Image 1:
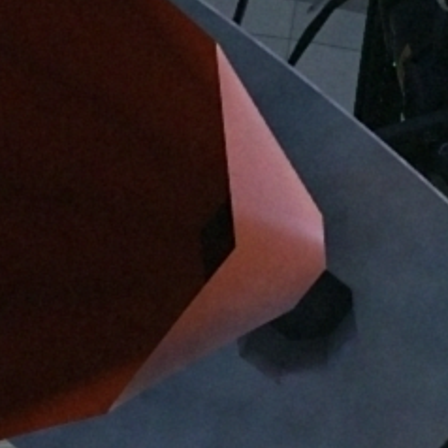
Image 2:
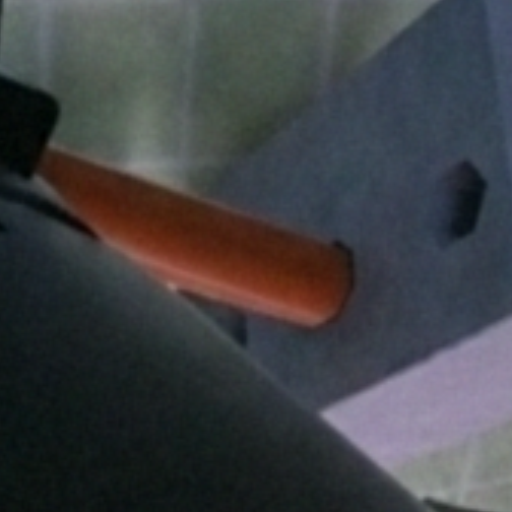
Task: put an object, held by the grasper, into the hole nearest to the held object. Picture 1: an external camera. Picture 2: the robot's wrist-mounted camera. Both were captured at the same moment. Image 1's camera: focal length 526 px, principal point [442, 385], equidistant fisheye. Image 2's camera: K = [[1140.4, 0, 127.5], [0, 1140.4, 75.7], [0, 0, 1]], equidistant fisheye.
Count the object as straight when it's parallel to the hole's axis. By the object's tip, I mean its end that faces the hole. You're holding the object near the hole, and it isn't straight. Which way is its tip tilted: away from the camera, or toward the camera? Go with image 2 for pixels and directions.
away
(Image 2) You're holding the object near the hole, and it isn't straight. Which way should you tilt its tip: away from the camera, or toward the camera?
toward
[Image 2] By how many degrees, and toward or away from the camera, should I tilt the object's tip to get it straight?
9 degrees, toward the camera.
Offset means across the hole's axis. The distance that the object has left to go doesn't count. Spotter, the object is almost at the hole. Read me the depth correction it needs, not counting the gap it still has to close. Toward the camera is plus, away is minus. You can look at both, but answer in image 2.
-12.6 mm
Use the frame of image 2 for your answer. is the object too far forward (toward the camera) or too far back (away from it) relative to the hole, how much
too far forward, 12.6 mm
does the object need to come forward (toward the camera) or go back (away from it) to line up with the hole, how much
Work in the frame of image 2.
back, 12.6 mm
